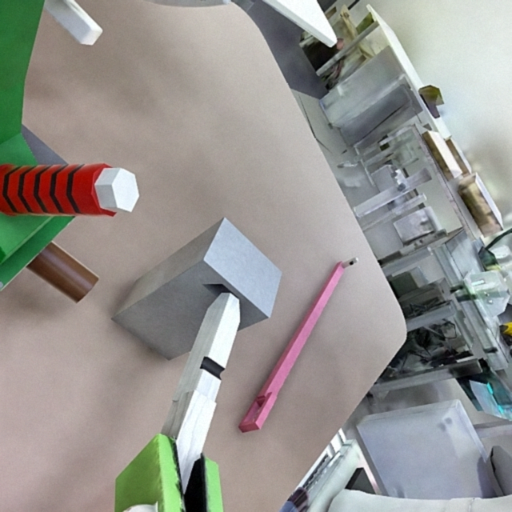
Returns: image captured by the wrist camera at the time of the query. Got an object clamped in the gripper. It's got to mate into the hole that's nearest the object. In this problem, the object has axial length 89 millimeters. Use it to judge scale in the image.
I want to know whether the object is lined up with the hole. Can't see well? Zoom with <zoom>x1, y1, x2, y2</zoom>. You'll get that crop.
<zoom>160, 230, 310, 380</zoom>
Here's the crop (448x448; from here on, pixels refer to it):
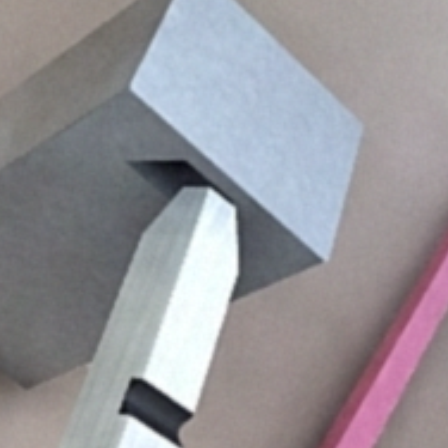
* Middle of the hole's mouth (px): (179, 182)
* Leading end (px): (210, 196)
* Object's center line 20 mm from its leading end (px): (176, 293)
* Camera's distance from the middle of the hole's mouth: 19.9 cm
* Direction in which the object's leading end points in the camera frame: [0.23, -0.70, 0.68]
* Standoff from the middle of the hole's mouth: 0.20 cm
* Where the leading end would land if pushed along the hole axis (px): (213, 188)
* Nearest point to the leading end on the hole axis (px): (176, 190)
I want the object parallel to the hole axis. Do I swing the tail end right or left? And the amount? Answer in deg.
1° left
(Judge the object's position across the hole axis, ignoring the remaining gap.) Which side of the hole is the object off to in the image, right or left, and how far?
Right, 5.8 mm
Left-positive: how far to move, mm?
5.8 mm
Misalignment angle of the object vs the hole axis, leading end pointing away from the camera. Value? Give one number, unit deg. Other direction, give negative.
-3
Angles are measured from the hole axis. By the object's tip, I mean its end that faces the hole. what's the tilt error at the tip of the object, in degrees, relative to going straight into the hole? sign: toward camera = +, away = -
+3°
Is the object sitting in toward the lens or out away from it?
in
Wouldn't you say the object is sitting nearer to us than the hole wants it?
Yes
